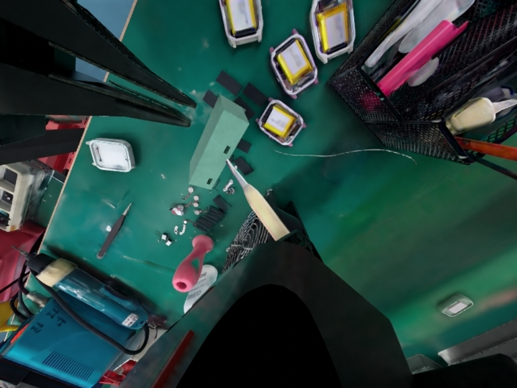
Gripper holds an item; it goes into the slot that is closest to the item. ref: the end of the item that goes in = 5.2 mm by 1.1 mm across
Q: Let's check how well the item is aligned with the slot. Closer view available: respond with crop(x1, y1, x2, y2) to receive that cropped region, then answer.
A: crop(180, 100, 280, 200)
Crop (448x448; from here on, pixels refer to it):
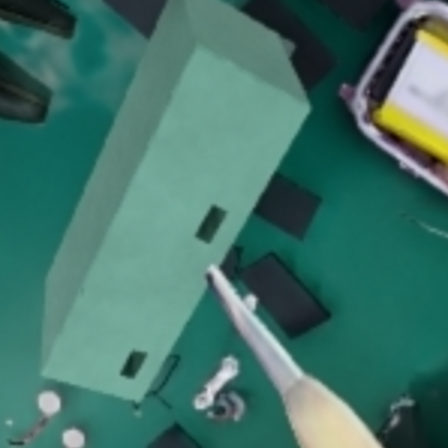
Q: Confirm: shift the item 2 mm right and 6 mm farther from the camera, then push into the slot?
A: No. That move goes the wrong way. Tilt the item's rear end 19° left and 12° closer to the camera, pivoting on its leading end. Turn it 7° counterclockwise, as seen from its rear end. Move the item 2 mm right and 6 mm closer to the camera. Then push it straight in.
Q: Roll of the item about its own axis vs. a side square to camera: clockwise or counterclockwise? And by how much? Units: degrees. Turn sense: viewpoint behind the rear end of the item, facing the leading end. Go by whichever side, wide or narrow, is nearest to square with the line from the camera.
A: Counterclockwise, 28°
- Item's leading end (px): (209,270)
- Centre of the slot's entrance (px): (210,224)
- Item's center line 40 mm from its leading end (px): (326,430)
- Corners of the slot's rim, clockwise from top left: (211,204), (228,211), (209,244), (193,237)
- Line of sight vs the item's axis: 49°
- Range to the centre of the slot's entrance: 14.3 cm
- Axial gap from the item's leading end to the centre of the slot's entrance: 5 mm
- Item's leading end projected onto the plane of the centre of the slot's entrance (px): (206,256)
